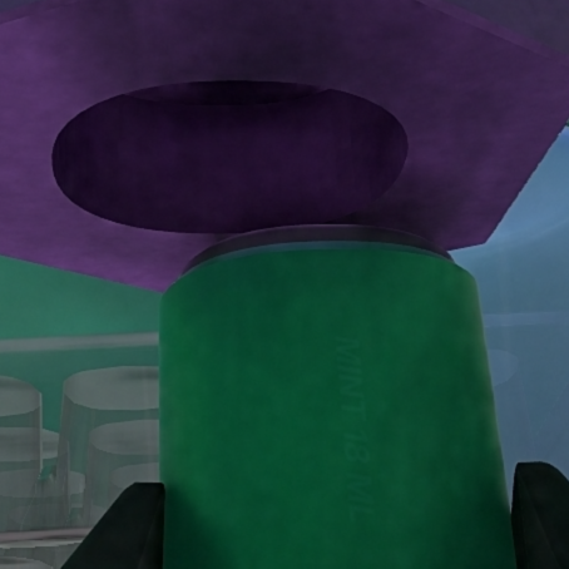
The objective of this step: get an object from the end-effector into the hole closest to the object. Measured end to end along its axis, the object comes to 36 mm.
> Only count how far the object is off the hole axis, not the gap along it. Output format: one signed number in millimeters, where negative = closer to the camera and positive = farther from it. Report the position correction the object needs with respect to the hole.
-15
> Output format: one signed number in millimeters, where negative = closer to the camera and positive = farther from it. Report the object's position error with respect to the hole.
15
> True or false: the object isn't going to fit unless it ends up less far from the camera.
True
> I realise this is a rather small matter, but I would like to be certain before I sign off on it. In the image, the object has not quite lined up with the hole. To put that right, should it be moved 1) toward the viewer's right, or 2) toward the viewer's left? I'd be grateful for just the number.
2
